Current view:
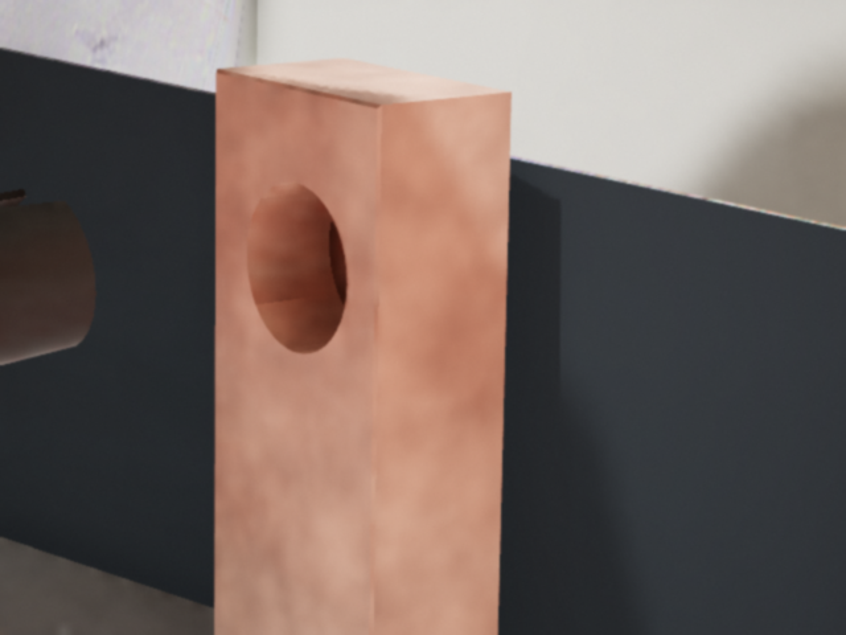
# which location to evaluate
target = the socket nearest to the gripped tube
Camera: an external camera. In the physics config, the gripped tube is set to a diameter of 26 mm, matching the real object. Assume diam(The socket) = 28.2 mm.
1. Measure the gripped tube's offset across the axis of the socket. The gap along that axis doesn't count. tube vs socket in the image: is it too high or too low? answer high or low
high
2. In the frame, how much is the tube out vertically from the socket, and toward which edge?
5.4 mm, toward the top edge
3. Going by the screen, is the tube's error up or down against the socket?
The error is up on the screen.
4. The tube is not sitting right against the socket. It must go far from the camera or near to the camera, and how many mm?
Near to the camera, by 6.3 mm.
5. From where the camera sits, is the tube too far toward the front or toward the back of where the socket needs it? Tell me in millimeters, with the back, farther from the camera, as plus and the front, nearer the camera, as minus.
+6.3 mm
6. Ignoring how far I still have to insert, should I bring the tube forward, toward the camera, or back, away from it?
I should bring it forward.
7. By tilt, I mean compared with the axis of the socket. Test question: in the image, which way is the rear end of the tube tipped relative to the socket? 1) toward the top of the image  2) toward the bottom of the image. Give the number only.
2
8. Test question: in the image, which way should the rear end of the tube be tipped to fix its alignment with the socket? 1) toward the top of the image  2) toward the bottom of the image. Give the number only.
1
